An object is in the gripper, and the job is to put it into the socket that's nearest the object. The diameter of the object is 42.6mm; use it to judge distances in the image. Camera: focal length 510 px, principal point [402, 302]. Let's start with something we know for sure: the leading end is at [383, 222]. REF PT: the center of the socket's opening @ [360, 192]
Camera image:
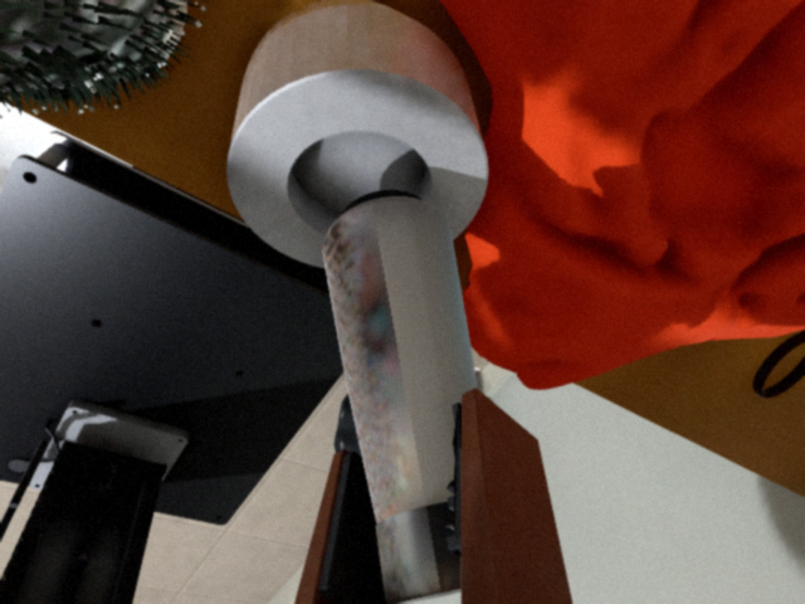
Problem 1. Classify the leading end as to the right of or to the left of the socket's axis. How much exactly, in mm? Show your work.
Leading end at [383, 222], socket at [360, 192]
Gap along the axis ≈ 5.9 mm
Pushed straight in, it lands at [382, 210]
Its miss has a component of 20.7 px right
Scale that way ≈ 2.95 px/mm
Offset = 20.7 / 2.95 = 7.0 mm
Answer: 7.0 mm right

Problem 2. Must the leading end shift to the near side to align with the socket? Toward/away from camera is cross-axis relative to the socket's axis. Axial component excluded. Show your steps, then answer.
Leading end at [383, 222], socket at [360, 192]
Gap along the axis ≈ 5.9 mm
Pushed straight in, it lands at [382, 210]
Its miss has a component of 18.7 px to the far side
Scale that way ≈ 2.2 px/mm
Offset = 18.7 / 2.2 = 8.5 mm
Answer: Yes

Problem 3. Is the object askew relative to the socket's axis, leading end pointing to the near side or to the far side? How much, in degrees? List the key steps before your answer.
Leading end at [383, 222]
50 mm back along its center line: [407, 355]
If it were straight, that would be at [392, 349]
The difference has a component of 8.5 px to the far side
At about 1.75 px/mm, that's 8.5 / 1.75 = 4.9 mm
Its tail end leans asin(4.9 / 50) = 6° that way, so its leading end points to the near side
Answer: 6 degrees to the near side

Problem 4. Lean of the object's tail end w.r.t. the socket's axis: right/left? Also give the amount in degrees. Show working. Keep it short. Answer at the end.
Leading end at [383, 222]
50 mm back along its center line: [407, 355]
If it were straight, that would be at [392, 349]
The difference has a component of 15.2 px right
At about 3.48 px/mm, that's 15.2 / 3.48 = 4.4 mm
Its tail end leans asin(4.4 / 50) = 5° that way, so its leading end points left
Answer: 5 degrees right
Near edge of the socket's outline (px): [356, 130]
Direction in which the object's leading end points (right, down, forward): [-0.16, -0.86, 0.49]
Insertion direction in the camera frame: [-0.07, -0.81, 0.58]
